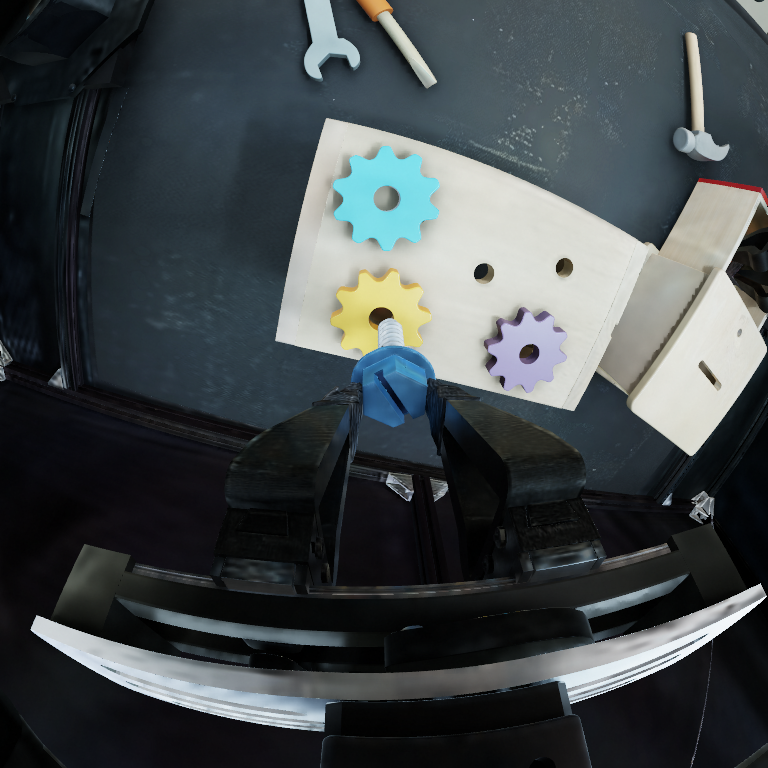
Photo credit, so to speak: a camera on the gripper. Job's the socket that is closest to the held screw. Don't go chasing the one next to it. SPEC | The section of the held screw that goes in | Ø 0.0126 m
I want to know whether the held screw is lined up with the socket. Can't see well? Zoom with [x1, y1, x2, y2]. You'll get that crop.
[340, 260, 440, 360]
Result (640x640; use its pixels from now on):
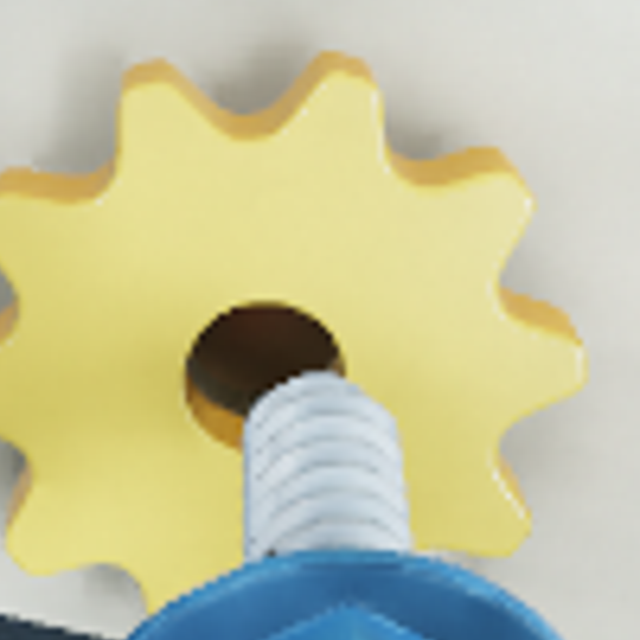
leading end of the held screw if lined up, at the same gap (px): [268, 415]
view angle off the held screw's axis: 28°
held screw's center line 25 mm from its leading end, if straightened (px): [332, 559]
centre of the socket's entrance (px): [264, 379]
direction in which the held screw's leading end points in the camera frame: [-0.02, -0.59, 0.81]
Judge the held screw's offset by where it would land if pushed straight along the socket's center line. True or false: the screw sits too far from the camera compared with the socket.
True
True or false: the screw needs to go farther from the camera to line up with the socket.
False
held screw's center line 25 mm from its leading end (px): [321, 599]
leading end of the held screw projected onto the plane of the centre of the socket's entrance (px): [305, 397]
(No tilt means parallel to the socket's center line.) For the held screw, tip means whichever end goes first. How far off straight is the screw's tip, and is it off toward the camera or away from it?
7°, toward the camera
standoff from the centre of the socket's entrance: 8.7 mm
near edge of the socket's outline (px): [253, 302]
